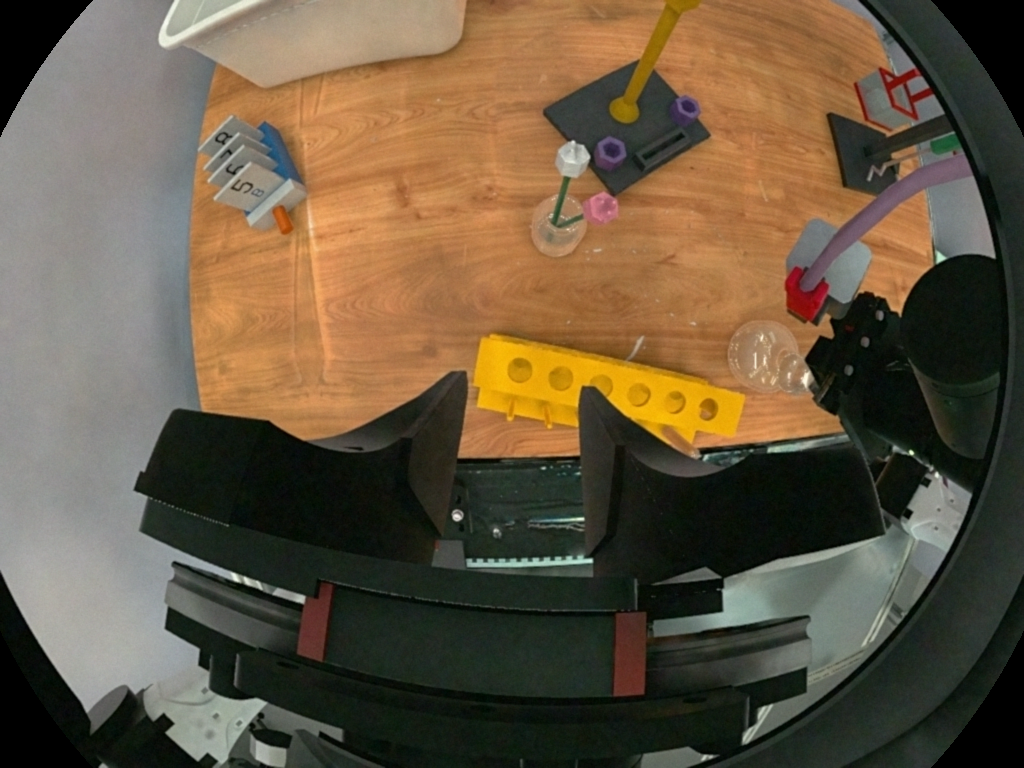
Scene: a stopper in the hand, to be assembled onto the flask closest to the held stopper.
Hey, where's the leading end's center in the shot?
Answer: (791, 372)
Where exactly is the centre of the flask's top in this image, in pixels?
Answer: (787, 361)
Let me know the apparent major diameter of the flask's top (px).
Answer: 30 px
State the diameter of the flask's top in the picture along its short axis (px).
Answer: 22 px
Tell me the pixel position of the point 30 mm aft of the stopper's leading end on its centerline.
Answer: (810, 380)
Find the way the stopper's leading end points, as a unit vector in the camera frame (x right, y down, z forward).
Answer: [0.03, -0.23, 0.97]
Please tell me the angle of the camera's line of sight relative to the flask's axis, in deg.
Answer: 38.3°
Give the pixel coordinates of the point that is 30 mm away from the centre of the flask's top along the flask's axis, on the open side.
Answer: (805, 365)
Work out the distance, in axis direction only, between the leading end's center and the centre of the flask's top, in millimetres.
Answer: 14.5 mm
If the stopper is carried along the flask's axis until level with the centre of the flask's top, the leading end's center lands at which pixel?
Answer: (782, 370)
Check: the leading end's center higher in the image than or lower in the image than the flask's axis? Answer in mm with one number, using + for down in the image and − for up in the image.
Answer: 9.7
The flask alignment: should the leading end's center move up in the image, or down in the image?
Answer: up
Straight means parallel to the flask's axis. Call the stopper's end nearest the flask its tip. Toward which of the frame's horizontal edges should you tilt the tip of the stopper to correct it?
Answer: Toward the bottom edge
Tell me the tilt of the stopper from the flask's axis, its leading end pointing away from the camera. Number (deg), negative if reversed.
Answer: -1.2
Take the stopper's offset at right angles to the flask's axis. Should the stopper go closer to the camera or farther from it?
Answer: Farther
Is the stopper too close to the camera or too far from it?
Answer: Too close
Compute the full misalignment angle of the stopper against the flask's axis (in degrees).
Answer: 3.4°
